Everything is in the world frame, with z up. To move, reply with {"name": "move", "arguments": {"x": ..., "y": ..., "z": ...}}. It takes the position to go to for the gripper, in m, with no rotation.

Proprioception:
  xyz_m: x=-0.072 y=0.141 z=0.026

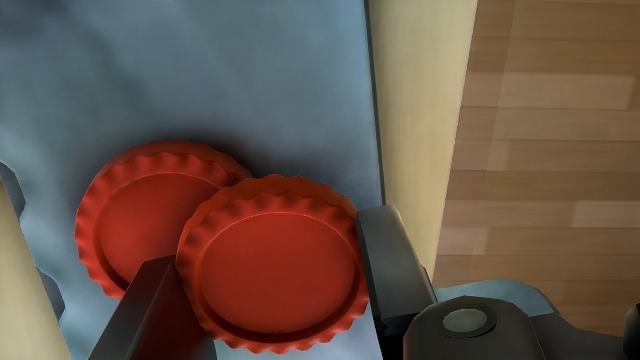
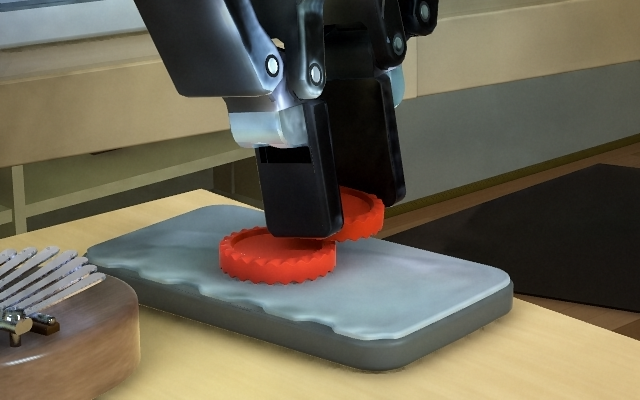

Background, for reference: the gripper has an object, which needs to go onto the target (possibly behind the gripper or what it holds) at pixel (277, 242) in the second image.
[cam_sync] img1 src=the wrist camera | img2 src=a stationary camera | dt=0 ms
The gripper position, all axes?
x=-0.072 y=0.141 z=0.026
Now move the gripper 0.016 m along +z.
{"name": "move", "arguments": {"x": -0.072, "y": 0.141, "z": 0.042}}
